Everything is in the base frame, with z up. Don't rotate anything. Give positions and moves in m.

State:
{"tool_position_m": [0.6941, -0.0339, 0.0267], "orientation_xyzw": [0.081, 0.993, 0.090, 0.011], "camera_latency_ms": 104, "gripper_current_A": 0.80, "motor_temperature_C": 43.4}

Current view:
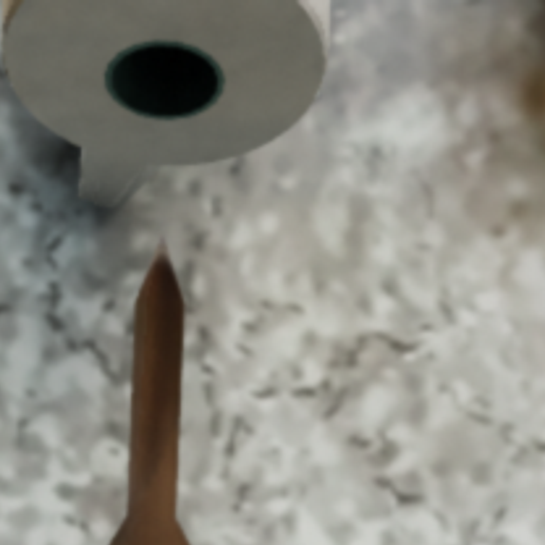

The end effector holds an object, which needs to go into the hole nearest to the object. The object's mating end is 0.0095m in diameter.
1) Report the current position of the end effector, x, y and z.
[0.6941, -0.0339, 0.0267]
